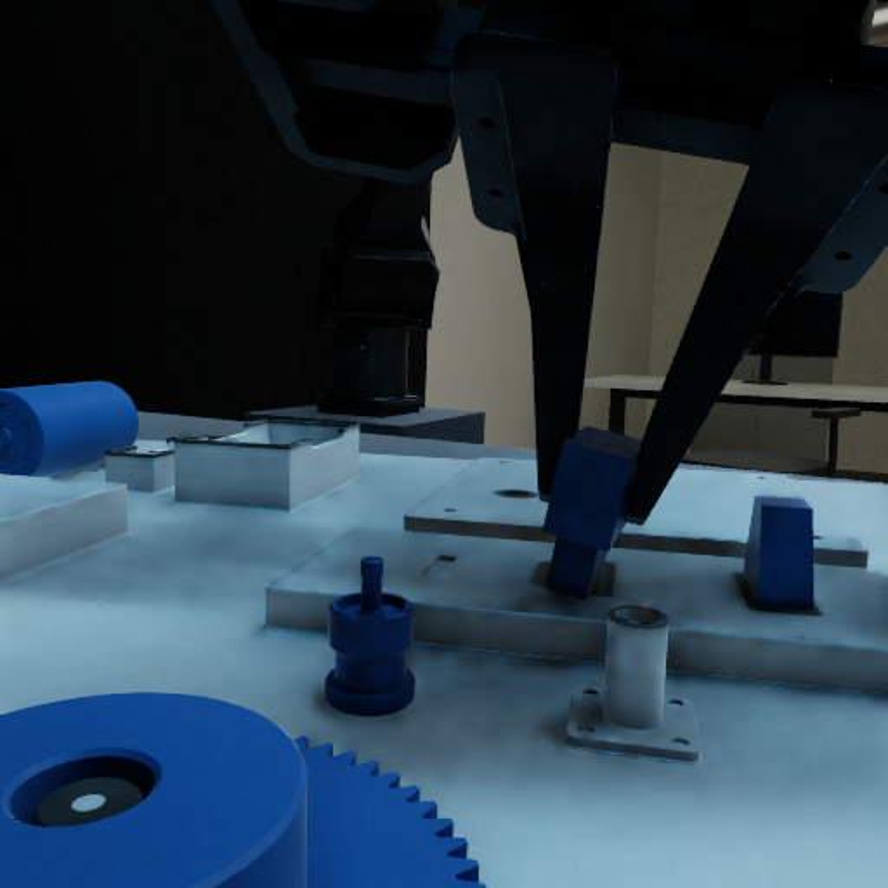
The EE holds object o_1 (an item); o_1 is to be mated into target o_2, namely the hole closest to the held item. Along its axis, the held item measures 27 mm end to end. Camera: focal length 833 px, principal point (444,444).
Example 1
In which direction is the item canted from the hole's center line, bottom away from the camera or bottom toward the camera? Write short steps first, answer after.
If it were straight, the item would be seen about 74° from end-on
It's seen about 70° from end-on
Its upper end leans 74 - 70 = 4° toward the camera, so its bottom points away from the camera
Answer: Away

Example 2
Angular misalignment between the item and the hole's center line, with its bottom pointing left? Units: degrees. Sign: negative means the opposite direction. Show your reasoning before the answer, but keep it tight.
Bottom at (573,580)
20 mm back along its center line: (598,477)
If it were straight, that would be at (578,472)
The difference has a component of 20.1 px right
At about 5.64 px/mm, that's 20.1 / 5.64 = 3.6 mm
Its upper end leans asin(3.6 / 20) = 10° that way, so its bottom points left
Answer: +10

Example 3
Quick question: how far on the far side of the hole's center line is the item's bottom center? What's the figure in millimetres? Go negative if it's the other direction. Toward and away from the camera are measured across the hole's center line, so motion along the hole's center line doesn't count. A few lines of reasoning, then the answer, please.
Bottom at (573,580), hole at (574,575)
Gap along the axis ≈ 2.0 mm
Pushed straight in, it lands at (573,590)
Its miss has a component of 15.4 px toward the camera
Scale that way ≈ 1.51 px/mm
Offset = 15.4 / 1.51 = 10.2 mm
Answer: -10.2

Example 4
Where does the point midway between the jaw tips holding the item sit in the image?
(597,512)

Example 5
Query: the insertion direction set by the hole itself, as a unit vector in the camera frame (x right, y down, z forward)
[-0.03, 0.99, 0.13]

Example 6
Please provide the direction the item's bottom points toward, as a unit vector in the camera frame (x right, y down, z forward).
[-0.19, 0.96, 0.22]

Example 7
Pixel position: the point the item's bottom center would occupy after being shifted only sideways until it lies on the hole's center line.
(574,565)

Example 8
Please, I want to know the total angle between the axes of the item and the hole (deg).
11
